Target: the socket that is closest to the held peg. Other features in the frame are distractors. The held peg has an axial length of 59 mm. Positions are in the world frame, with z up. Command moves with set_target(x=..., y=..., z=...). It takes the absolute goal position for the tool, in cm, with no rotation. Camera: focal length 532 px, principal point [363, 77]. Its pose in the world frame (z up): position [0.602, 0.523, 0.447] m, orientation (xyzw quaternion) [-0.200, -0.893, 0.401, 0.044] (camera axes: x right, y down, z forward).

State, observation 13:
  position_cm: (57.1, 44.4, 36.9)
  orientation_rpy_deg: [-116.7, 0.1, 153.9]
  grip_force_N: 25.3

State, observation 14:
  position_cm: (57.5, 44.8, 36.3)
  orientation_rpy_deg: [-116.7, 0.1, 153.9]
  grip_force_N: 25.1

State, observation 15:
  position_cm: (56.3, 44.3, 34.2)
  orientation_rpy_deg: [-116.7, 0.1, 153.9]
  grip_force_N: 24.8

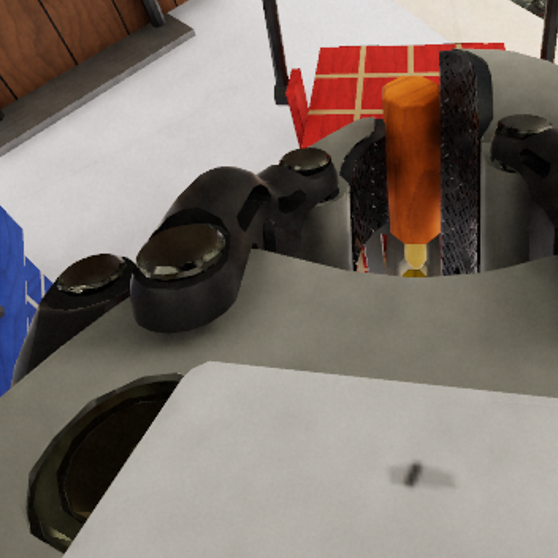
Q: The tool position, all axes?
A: (56.3, 44.3, 34.2)
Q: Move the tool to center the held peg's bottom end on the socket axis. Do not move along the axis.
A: set_target(x=56.4, y=44.3, z=34.2)
